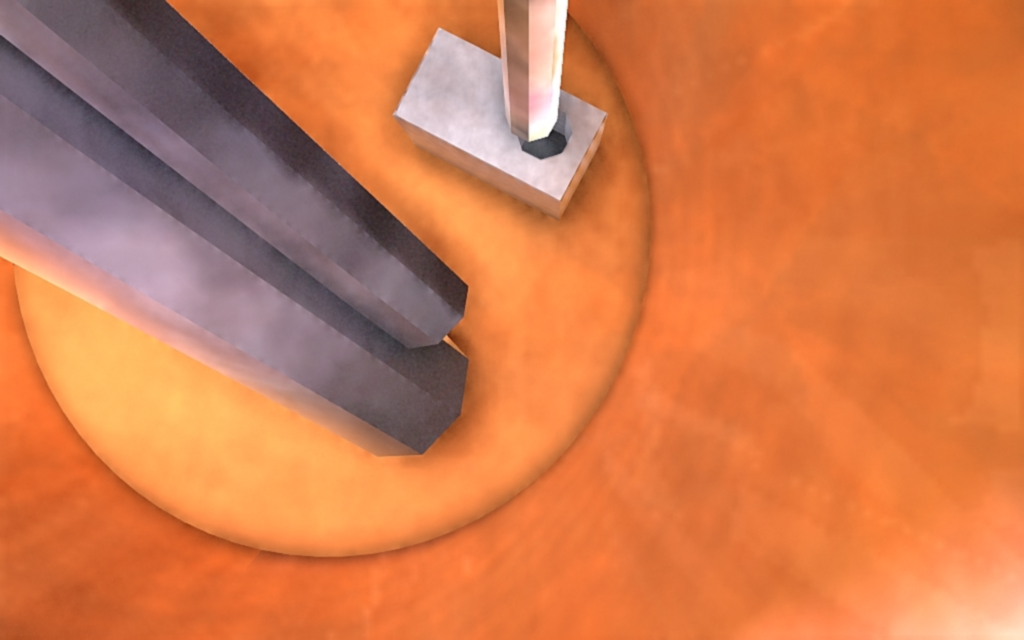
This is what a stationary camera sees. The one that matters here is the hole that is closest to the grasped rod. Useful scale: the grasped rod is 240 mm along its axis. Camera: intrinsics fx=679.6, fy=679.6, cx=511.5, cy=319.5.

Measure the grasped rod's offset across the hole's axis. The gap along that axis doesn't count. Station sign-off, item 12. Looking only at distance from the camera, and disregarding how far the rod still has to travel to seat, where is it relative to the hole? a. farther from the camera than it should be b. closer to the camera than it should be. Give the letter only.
a

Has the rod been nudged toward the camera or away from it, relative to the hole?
Away from it

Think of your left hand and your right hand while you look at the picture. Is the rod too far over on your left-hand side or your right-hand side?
It's too far over on the left-hand side.

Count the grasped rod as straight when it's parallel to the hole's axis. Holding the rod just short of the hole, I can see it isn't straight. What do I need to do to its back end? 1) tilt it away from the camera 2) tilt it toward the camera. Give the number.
2

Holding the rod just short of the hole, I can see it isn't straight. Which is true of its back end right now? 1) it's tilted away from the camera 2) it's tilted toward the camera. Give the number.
1
